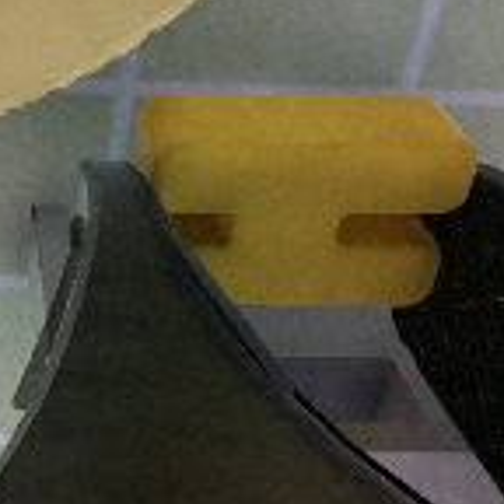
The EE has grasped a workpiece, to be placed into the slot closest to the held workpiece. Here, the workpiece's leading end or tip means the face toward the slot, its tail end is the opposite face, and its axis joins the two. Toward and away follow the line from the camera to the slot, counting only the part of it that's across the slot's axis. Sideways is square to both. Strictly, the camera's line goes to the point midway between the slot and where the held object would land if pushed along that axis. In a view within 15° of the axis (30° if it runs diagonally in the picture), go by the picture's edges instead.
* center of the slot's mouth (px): [274, 387]
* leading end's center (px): [265, 276]
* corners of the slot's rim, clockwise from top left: [132, 356], [390, 357], [430, 422], [147, 421]
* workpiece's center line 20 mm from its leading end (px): [300, 136]
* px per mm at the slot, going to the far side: 5.0
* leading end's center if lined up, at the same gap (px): [298, 271]
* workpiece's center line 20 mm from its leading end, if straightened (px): [292, 129]
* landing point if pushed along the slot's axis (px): [243, 393]
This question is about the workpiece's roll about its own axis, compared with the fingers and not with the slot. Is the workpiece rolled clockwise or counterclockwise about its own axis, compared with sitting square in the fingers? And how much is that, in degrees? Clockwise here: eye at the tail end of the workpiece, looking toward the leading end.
clockwise, 3°
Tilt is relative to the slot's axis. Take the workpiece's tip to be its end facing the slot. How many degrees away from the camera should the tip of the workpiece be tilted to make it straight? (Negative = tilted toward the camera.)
-4°
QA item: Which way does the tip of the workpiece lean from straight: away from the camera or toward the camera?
The tip leans 4° away from the camera.
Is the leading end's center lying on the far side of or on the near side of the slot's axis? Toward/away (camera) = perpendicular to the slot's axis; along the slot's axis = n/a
near side
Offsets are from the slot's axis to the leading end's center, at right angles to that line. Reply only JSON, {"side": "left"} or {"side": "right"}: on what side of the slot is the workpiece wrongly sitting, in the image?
{"side": "left"}
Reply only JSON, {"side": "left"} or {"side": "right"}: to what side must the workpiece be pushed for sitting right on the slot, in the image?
{"side": "right"}
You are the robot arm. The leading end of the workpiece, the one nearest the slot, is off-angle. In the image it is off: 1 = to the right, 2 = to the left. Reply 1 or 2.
2
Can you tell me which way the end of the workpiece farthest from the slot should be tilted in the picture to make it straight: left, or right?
Left
